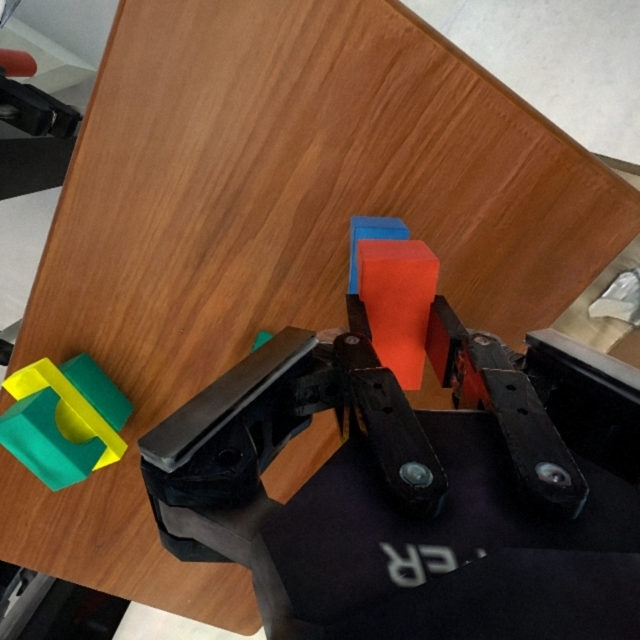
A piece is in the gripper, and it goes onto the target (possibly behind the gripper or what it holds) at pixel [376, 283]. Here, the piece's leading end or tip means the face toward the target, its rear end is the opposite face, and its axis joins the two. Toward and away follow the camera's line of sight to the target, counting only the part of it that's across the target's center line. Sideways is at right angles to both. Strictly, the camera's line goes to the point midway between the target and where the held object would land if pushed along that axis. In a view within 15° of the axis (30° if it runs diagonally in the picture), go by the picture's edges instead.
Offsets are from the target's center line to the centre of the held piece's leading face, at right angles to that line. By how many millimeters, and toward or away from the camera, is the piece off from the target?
2.6 mm toward the camera.
